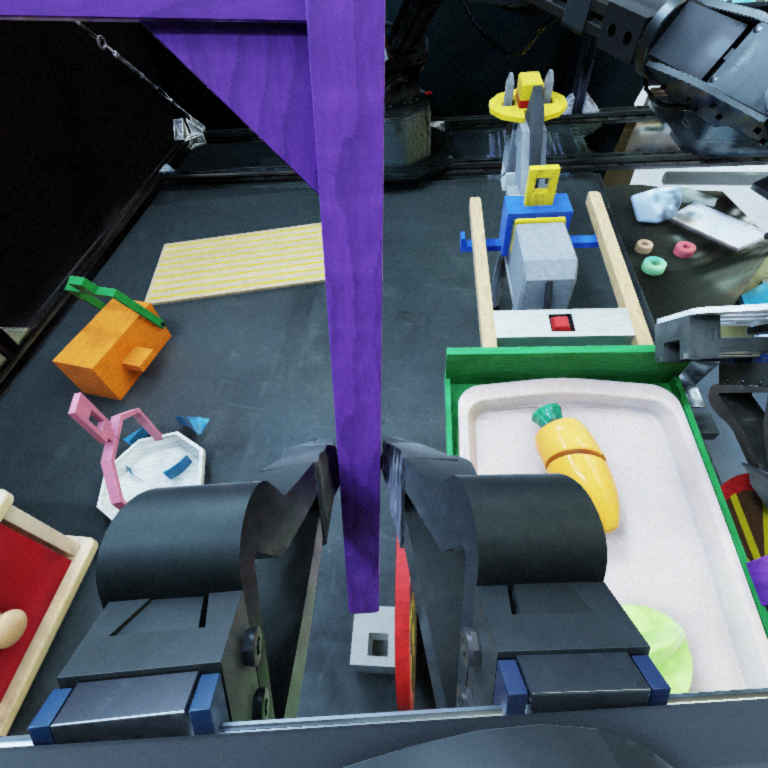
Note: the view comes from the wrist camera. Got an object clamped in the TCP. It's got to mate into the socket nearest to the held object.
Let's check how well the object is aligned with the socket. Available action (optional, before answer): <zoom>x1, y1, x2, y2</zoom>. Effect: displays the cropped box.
<zoom>280, 510, 480, 710</zoom>
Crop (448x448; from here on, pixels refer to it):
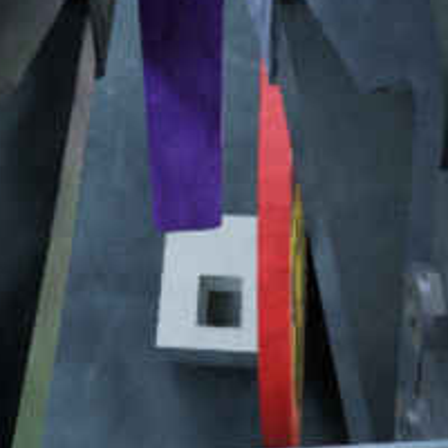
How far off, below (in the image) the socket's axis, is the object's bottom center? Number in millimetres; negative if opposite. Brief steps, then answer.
Bottom at (187, 207), socket at (219, 301)
Gap along the axis ≈ 136.2 mm
Pushed straight in, it lands at (243, 322)
Its miss has a component of 21.8 px toward the bottom of the picture
Scale that way ≈ 3.94 px/mm
Offset = 21.8 / 3.94 = 5.5 mm
So: 5.5
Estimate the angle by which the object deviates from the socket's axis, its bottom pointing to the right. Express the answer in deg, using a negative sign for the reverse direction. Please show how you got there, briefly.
Bottom at (187, 207)
50 mm back along its center line: (182, 41)
If it were straight, that would be at (146, 122)
The difference has a component of 30.4 px to the right
At about 6.62 px/mm, that's 30.4 / 6.62 = 4.6 mm
Its top leans asin(4.6 / 50) = 5° that way, so its bottom points to the left
So: -5
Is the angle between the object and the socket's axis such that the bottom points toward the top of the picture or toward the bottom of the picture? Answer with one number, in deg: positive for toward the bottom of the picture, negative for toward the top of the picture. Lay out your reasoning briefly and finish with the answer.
Bottom at (187, 207)
50 mm back along its center line: (182, 41)
If it were straight, that would be at (146, 122)
The difference has a component of 83.9 px toward the top of the picture
At about 6.72 px/mm, that's 83.9 / 6.72 = 12.5 mm
Its top leans asin(12.5 / 50) = 14° that way, so its bottom points toward the bottom of the picture
So: 14
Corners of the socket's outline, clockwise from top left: (199, 274), (243, 276), (240, 328), (195, 325)
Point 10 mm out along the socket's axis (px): (216, 294)
